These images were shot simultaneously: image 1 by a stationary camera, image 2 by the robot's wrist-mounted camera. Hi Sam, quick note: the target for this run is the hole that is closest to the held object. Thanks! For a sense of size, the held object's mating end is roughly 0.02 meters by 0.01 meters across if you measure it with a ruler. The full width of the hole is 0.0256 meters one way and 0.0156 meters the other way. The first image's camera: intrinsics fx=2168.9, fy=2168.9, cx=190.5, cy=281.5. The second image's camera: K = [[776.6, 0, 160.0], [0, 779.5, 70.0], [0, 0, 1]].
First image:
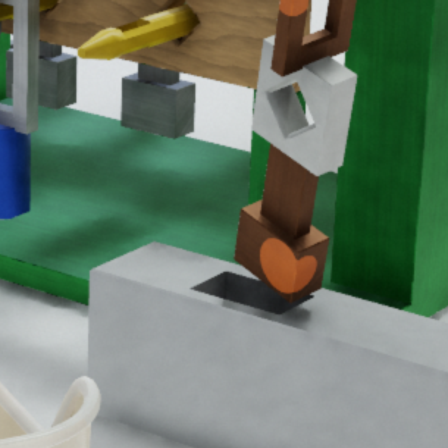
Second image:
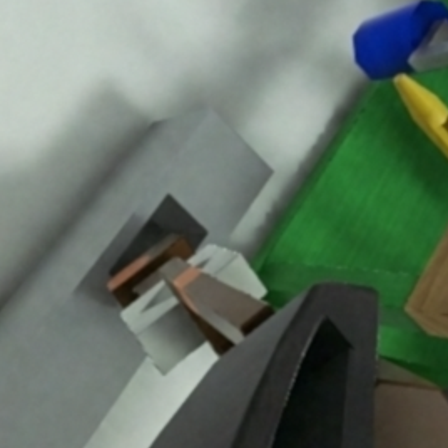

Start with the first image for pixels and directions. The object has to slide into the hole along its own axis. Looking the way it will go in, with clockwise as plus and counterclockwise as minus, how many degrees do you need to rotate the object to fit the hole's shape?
-13°
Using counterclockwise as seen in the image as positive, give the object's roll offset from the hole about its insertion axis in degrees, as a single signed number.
-13
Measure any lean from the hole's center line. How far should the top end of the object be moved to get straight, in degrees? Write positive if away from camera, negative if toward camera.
+17°
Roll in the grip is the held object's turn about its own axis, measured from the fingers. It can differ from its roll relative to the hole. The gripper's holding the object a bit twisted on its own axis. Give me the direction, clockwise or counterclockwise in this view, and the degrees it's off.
Clockwise, 13°
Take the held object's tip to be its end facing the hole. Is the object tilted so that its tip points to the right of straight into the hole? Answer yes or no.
no
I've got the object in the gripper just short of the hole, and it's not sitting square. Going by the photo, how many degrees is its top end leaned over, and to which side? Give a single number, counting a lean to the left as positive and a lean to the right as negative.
-4°
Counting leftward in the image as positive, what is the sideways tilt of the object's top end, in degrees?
-4°
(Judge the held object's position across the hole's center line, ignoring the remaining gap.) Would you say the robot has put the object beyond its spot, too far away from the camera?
No
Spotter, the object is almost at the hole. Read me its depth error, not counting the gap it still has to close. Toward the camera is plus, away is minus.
+5 mm
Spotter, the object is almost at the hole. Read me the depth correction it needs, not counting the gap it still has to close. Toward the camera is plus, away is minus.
-5 mm
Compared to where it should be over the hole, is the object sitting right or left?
right
